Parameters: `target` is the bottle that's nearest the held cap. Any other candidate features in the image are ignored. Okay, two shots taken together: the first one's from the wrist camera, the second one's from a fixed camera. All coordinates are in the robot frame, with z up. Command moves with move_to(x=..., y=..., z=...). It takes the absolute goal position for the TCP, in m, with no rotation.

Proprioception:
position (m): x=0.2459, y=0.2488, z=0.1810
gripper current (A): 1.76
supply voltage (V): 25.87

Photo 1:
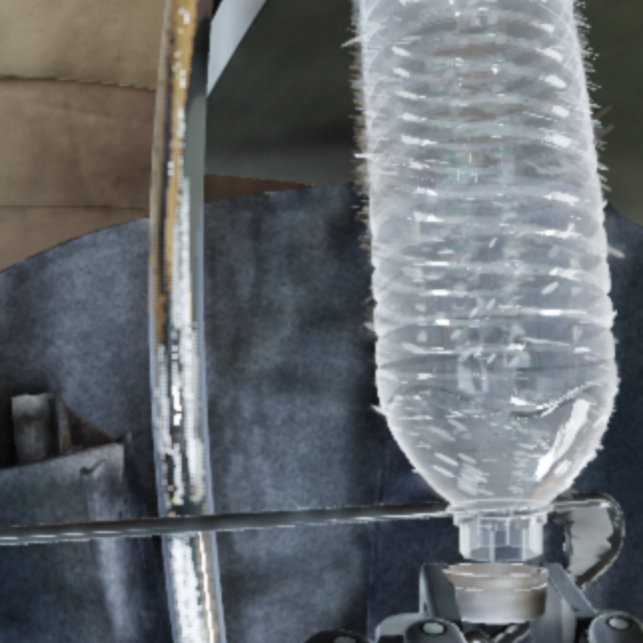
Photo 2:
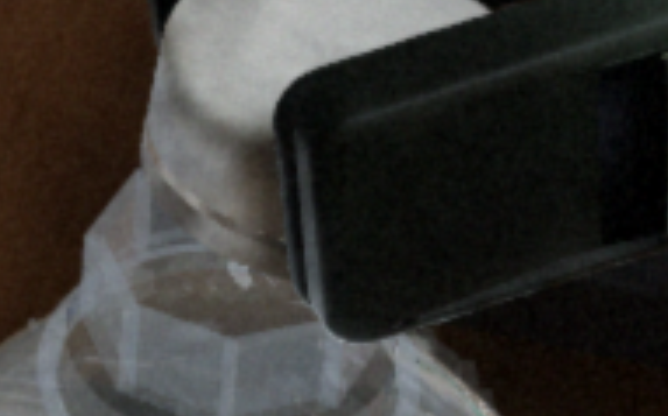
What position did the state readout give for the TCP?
x=0.2459, y=0.2488, z=0.1810
